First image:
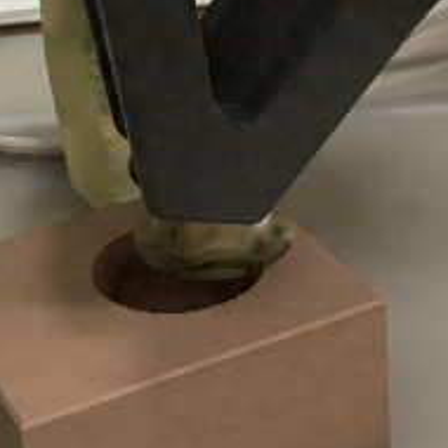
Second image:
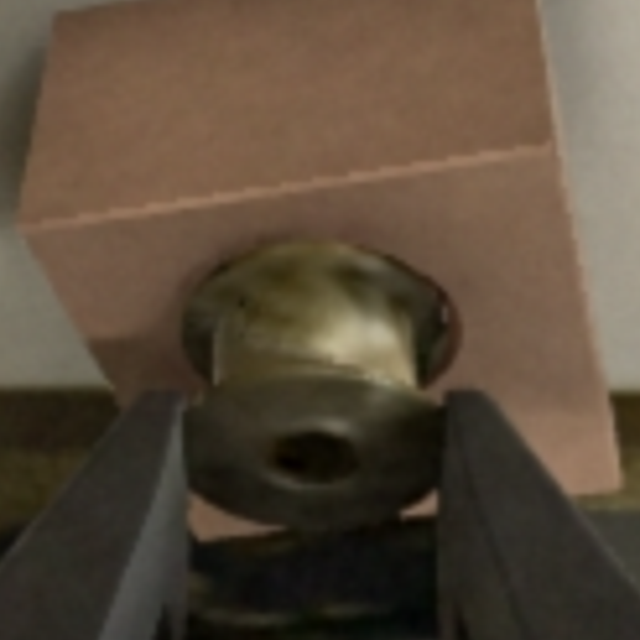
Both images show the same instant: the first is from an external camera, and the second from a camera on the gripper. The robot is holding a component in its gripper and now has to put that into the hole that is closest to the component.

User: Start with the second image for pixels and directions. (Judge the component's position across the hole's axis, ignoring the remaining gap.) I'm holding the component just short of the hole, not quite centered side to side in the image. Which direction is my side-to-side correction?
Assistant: Rightward.
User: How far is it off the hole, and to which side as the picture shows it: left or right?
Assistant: 0.6 mm to the left
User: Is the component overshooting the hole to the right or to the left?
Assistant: left
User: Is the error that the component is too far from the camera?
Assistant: No
